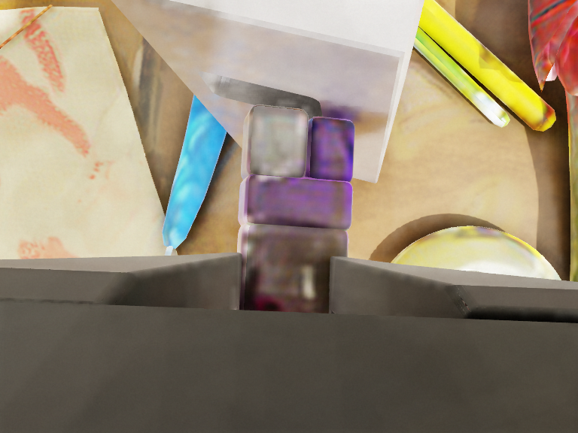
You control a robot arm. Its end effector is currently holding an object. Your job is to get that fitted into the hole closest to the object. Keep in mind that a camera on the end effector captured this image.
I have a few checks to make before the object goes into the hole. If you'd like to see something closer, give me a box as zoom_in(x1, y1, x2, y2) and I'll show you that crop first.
zoom_in(150, 30, 470, 350)
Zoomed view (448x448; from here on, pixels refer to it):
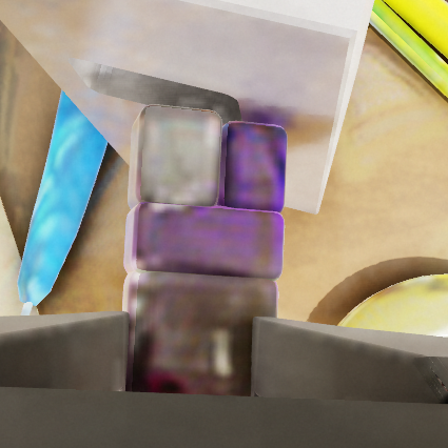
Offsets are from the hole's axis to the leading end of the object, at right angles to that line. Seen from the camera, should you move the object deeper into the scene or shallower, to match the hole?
Deeper
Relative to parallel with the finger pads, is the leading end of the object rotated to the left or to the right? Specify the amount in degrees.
1° right
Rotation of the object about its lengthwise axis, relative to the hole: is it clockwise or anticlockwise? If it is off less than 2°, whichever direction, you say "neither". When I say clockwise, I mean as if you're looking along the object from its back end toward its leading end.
clockwise
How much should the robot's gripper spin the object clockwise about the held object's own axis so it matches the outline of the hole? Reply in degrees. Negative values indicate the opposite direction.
-19
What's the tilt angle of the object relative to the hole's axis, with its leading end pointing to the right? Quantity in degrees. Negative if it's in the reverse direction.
-13
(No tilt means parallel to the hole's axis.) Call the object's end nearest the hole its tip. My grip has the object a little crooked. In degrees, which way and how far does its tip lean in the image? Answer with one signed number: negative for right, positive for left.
13°
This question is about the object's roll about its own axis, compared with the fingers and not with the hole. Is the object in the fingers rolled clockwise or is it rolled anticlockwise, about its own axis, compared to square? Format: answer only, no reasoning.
clockwise
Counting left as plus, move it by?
7.9 mm
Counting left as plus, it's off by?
-7.9 mm
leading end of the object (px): [207, 117]
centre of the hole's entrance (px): [158, 93]
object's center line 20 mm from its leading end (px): [200, 252]
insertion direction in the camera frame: [0.27, -0.96, 0.07]
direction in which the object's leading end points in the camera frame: [0.05, -1.00, 0.06]
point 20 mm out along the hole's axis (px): [120, 222]
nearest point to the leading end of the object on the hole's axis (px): [155, 103]
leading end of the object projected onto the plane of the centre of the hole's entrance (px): [210, 107]
